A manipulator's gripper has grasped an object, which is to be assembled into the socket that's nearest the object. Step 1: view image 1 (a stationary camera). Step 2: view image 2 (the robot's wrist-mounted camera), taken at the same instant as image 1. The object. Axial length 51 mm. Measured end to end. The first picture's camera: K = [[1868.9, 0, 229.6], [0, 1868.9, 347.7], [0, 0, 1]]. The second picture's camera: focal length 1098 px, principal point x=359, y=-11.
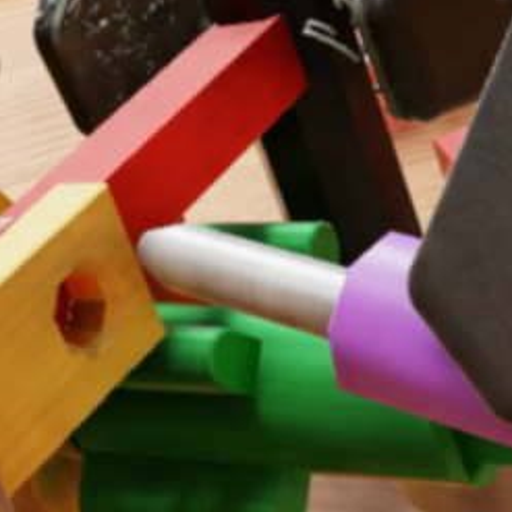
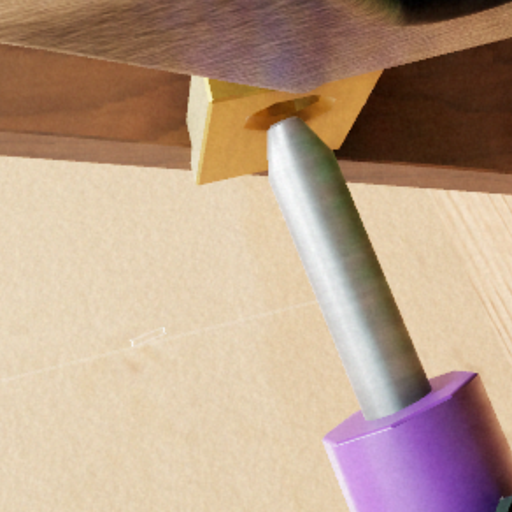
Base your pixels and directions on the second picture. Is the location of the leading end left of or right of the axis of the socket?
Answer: left
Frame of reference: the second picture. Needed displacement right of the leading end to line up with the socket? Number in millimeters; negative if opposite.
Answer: 0.8
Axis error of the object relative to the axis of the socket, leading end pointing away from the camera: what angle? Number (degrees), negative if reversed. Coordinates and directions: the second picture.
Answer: -10
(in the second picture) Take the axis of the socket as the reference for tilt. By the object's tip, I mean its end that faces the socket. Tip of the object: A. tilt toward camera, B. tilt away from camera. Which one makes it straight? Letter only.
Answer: B
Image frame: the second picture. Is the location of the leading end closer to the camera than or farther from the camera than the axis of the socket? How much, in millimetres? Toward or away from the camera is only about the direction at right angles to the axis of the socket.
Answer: closer, 7.0 mm
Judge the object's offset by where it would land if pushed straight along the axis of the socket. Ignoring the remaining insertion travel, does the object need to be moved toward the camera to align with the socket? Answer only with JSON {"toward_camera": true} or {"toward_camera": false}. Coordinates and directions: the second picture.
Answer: {"toward_camera": false}
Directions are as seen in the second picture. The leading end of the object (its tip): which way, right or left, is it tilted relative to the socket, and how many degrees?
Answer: Left, 8°
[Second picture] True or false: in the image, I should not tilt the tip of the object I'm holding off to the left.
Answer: True
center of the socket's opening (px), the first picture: x=88, y=308
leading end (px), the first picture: x=146, y=246
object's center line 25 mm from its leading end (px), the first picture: x=378, y=316
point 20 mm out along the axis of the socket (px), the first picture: x=278, y=314
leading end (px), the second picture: x=282, y=121
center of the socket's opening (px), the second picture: x=289, y=112
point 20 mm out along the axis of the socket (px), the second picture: x=346, y=329
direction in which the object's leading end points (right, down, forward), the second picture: [-0.39, -0.90, 0.18]
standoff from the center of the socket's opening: 2.6 mm
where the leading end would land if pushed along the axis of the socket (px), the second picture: x=275, y=93
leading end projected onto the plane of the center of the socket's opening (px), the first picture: x=122, y=246
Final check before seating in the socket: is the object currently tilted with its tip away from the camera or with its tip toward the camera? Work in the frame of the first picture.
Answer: It is tilted with its tip 2° away from the camera.
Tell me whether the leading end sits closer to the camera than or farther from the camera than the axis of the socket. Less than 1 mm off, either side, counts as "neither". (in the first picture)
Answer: farther
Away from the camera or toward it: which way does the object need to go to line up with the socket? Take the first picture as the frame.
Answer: toward
